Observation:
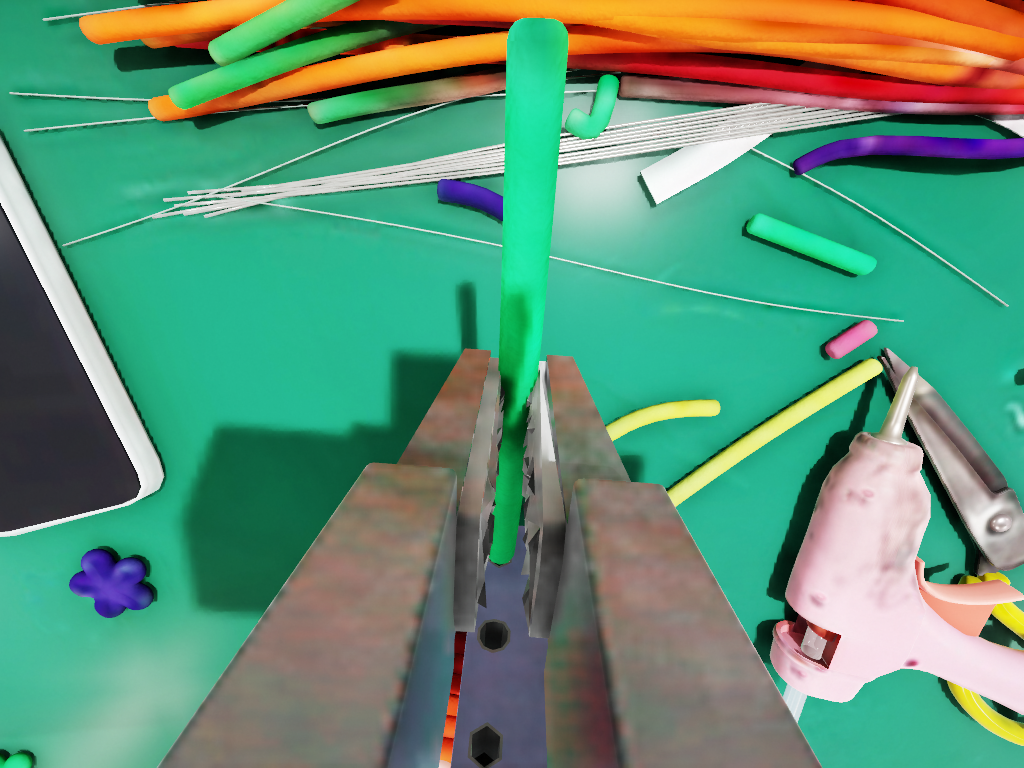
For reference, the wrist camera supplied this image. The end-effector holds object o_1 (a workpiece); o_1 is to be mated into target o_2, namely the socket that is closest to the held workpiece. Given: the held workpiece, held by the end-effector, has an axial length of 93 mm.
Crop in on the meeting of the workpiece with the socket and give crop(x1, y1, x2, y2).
crop(390, 440, 660, 710)
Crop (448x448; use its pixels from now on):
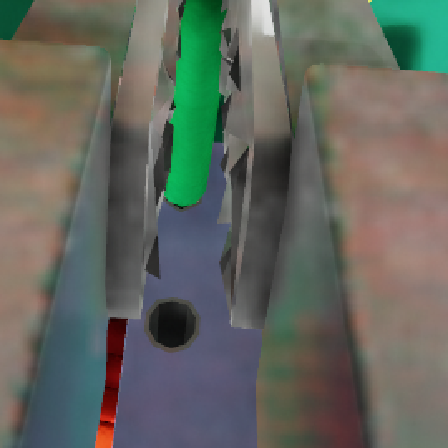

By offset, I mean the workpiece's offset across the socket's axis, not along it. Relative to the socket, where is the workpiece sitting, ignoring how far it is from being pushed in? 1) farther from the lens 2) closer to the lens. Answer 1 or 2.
1

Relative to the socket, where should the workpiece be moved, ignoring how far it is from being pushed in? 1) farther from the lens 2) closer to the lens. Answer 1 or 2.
2

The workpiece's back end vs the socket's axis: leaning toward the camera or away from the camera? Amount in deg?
0°

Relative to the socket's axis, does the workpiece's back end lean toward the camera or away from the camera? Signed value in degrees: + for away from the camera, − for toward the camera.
0

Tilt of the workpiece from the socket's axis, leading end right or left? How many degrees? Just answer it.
right, 1°

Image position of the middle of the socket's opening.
(172, 323)

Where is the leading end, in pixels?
(183, 190)

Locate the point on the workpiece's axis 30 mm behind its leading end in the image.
(194, 36)

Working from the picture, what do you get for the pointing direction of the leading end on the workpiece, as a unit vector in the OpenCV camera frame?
[-0.06, 0.80, 0.59]

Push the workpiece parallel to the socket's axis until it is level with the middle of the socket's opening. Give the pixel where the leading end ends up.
(172, 309)

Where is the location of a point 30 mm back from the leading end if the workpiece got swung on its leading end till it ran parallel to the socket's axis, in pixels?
(197, 36)
